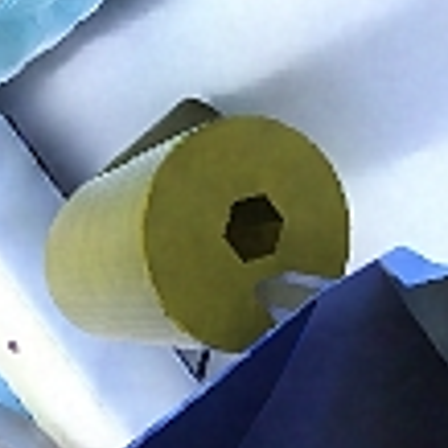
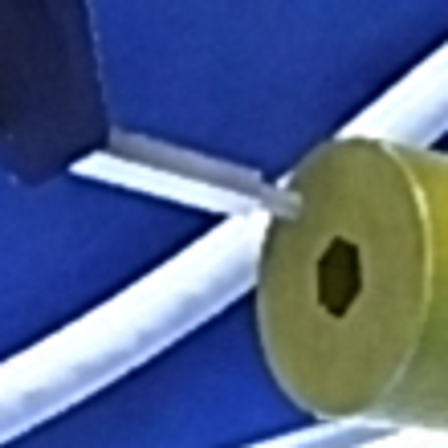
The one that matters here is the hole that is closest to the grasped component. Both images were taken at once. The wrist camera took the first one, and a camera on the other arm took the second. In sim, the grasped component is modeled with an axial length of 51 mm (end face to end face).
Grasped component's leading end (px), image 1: (263, 291)
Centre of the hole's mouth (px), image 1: (254, 227)
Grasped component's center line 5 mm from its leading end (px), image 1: (283, 296)
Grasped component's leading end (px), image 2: (296, 206)
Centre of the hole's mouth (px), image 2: (338, 276)
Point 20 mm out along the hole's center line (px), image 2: (154, 242)
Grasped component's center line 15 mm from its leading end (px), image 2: (152, 165)
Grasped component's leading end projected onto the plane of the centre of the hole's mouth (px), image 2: (321, 211)
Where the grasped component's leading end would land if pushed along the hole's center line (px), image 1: (253, 292)

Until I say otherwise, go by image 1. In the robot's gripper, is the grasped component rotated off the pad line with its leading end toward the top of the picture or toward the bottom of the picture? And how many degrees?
Up, 3°
